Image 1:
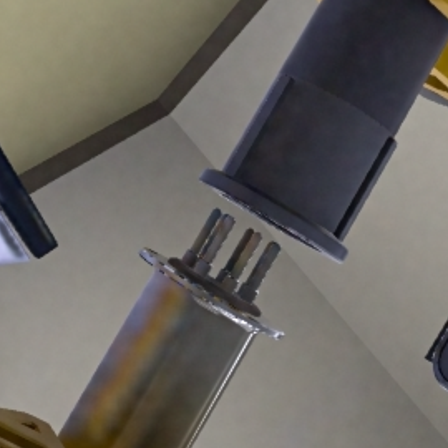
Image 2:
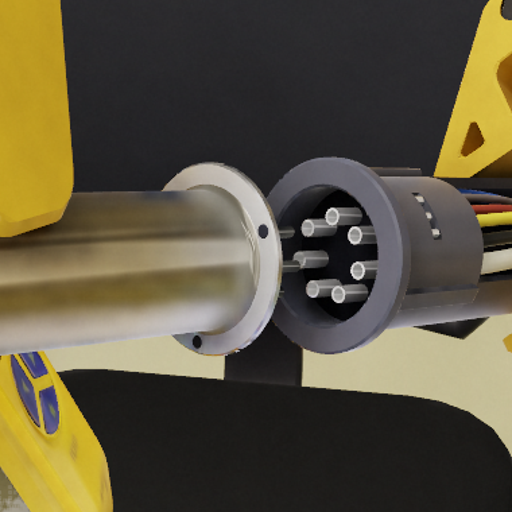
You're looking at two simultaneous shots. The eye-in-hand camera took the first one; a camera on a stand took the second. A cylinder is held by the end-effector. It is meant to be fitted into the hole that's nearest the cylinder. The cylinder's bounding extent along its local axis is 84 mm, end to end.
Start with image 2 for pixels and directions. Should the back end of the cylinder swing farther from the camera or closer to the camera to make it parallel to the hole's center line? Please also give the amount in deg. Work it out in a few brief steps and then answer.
If it were straight, the cylinder would be seen about 44° from end-on
It's seen about 43° from end-on
Its back end leans 44 - 43 = 1° closer to the camera, so its leading end points farther from the camera
So: 1 degree farther
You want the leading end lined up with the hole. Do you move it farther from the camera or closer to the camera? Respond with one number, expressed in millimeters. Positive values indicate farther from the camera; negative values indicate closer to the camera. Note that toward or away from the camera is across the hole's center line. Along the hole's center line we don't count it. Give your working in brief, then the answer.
Image 2: leading end at (269, 255), hole at (321, 256)
Image 1: leading end at (249, 226), hole at (269, 221)
Let g be the gap along the axis, d the offset away from image 2's camera, and s the offset downward in image 2
s ≈ -0.6 mm
In image 2 it looks 8.0 mm out along the axis: 0.67 g + 0.75 d = 8.0
In image 1 it looks 2.6 mm out along the axis: 1.0 g - 0.03 d + 0.01 s = 2.6
Solving: g = 2.8 mm, d = 8.1 mm
So: -8.1
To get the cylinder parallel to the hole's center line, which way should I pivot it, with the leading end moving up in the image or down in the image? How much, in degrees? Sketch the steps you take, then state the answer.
Leading end at (269, 255)
30 mm back along its center line: (123, 266)
If it were straight, that would be at (120, 264)
The difference has a component of 1.5 px down in the image
At about 7.12 px/mm, that's 1.5 / 7.12 = 0.2 mm
Its back end leans asin(0.2 / 30) = 0° that way
So: 0 degrees
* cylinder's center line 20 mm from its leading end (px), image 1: (191, 326)
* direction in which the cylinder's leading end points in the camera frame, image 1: [0.51, -0.86, 0.07]
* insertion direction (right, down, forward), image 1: [0.51, -0.85, 0.08]
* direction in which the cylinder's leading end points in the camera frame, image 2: [0.77, -0.11, 0.63]
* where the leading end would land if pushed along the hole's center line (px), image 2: (282, 255)
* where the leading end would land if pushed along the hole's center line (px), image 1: (257, 212)
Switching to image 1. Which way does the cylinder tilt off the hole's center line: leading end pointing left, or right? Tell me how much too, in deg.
0 degrees
